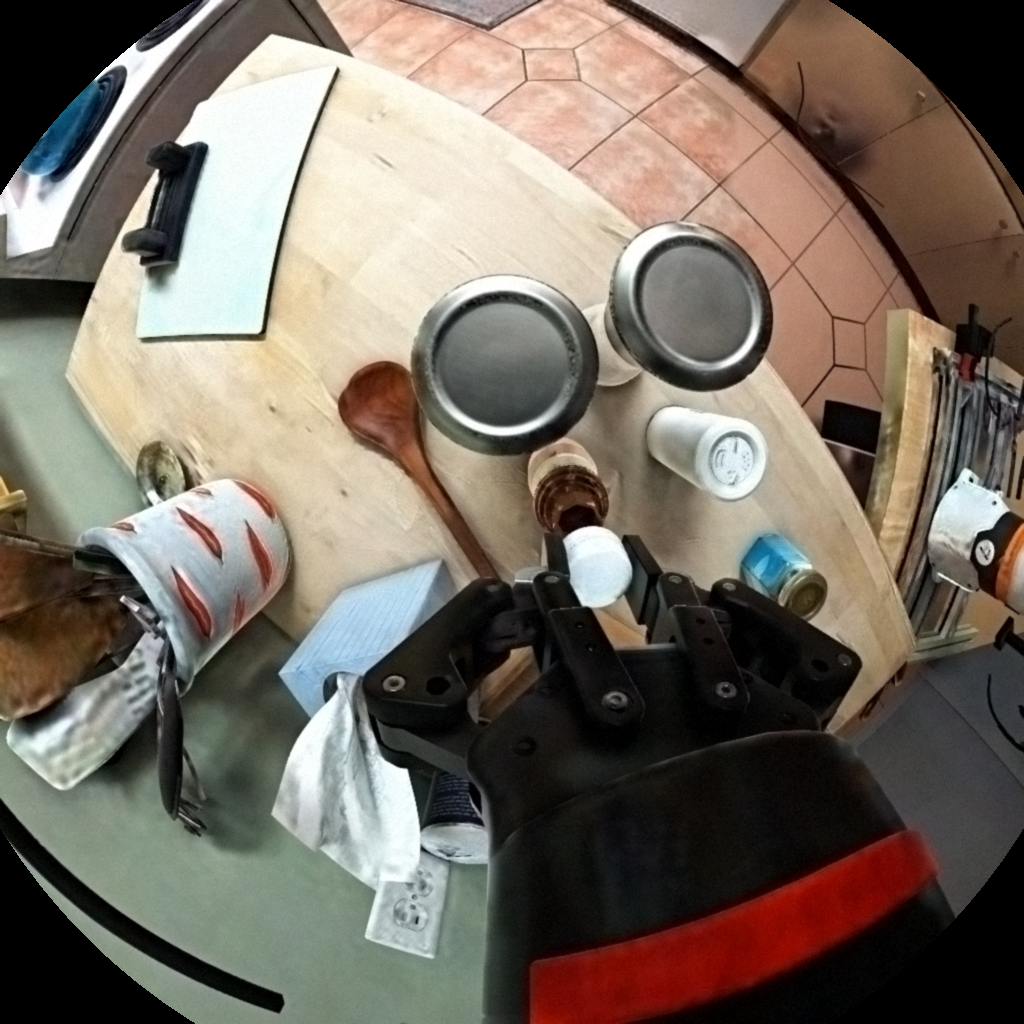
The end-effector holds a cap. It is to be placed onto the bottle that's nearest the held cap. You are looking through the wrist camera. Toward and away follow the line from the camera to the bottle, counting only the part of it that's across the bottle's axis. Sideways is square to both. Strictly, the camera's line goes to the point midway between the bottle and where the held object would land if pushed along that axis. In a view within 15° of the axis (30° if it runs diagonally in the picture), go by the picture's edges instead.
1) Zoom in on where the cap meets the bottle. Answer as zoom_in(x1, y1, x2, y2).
zoom_in(520, 480, 650, 610)
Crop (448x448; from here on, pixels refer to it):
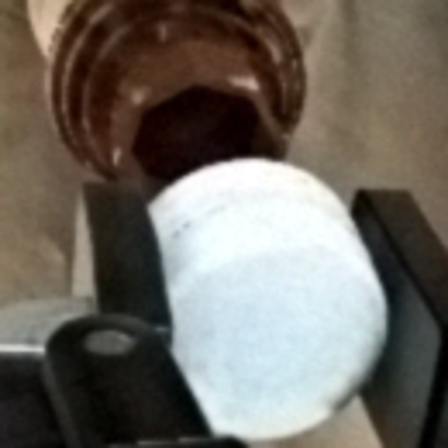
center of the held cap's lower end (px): [240, 266]
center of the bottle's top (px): [202, 157]
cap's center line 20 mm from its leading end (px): [270, 350]
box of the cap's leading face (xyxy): [122, 156, 356, 367]
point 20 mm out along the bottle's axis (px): [219, 210]
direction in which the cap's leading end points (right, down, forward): [0.00, -0.37, 0.93]
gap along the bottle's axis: 27 mm
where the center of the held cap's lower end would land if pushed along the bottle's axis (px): [215, 189]
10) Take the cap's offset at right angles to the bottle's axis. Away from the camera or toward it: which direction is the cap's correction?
Toward the camera.
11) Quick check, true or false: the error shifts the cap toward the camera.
False
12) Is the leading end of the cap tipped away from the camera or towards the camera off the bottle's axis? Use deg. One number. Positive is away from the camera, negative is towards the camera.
-4.7
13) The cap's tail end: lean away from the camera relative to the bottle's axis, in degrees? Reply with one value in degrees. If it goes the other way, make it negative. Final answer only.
4.7
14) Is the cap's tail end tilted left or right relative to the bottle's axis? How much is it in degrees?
right, 0.9°
